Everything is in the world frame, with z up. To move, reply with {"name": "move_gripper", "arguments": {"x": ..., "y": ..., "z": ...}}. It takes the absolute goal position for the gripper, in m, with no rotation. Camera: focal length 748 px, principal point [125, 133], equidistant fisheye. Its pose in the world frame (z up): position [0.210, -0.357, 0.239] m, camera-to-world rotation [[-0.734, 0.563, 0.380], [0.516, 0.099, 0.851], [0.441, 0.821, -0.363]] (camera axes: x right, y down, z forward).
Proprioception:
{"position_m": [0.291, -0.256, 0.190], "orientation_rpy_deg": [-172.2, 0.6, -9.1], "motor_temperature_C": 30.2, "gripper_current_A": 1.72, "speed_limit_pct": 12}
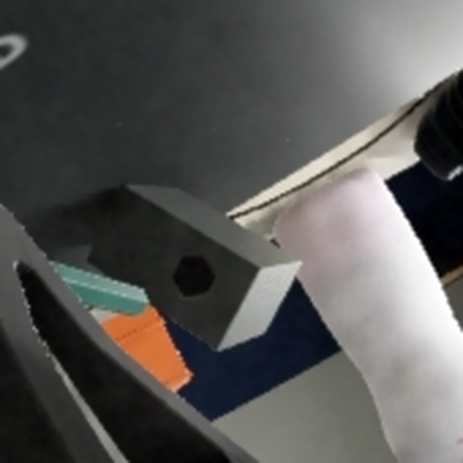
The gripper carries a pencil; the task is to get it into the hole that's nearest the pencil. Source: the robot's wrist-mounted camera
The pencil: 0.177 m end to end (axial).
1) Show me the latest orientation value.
[-172.2, 0.6, -9.1]
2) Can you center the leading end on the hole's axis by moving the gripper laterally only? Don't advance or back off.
{"name": "move_gripper", "arguments": {"x": 0.285, "y": -0.256, "z": 0.188}}
